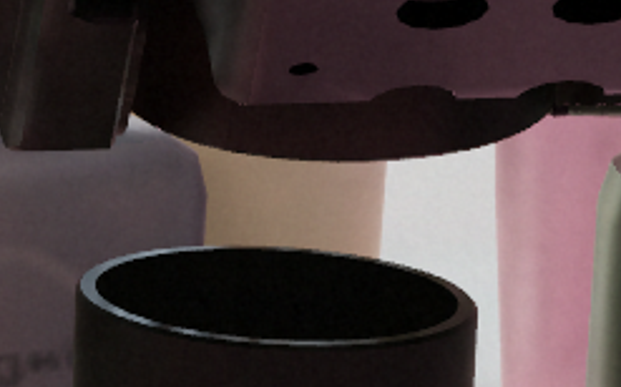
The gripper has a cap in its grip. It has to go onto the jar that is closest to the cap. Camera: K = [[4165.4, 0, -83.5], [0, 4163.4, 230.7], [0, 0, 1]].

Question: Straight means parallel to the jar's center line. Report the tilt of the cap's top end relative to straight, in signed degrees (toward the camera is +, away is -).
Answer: +6.0°
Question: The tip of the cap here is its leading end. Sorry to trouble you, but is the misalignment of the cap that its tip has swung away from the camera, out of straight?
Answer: Yes
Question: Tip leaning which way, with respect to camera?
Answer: Away from the camera.
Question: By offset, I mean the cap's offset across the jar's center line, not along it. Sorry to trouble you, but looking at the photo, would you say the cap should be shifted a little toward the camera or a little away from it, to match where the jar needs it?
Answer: toward
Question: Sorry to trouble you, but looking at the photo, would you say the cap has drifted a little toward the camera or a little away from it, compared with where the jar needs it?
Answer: away
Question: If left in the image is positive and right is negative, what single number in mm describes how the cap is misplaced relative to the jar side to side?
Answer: -4.0 mm
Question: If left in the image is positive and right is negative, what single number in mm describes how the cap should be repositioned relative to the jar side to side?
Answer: +4.0 mm
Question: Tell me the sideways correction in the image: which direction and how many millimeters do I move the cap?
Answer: Left, 4.0 mm
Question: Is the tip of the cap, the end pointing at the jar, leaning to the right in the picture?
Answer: Yes
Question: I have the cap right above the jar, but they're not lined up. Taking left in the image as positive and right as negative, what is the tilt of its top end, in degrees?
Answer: 2.6°
